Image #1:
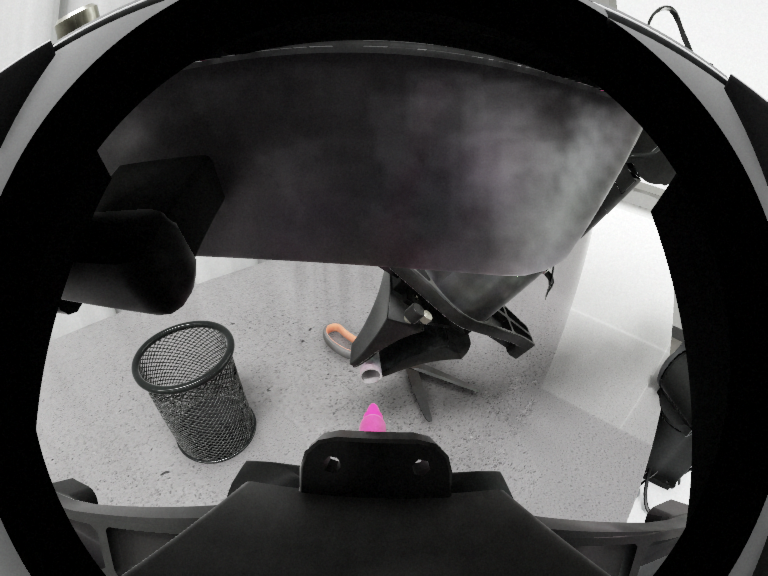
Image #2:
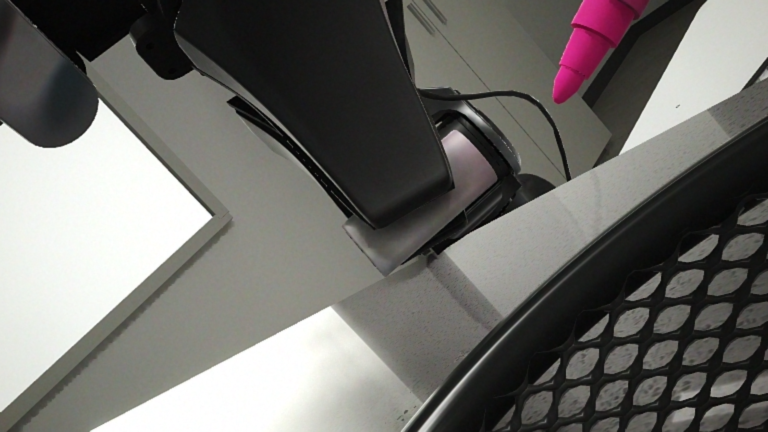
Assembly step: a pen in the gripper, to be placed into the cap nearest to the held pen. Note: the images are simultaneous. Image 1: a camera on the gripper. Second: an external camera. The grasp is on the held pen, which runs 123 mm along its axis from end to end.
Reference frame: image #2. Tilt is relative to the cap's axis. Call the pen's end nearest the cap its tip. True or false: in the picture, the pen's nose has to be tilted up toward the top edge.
True
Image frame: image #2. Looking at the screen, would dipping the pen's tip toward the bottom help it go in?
No
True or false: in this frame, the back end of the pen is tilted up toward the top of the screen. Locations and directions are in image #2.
True
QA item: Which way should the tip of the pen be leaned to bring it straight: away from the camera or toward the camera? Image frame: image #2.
The tip should be leaned 10° toward the camera.
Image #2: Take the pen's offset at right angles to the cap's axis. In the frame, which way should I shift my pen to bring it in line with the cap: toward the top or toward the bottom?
top
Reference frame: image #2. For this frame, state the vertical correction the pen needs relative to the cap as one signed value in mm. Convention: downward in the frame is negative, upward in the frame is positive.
+3 mm
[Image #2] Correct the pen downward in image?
No
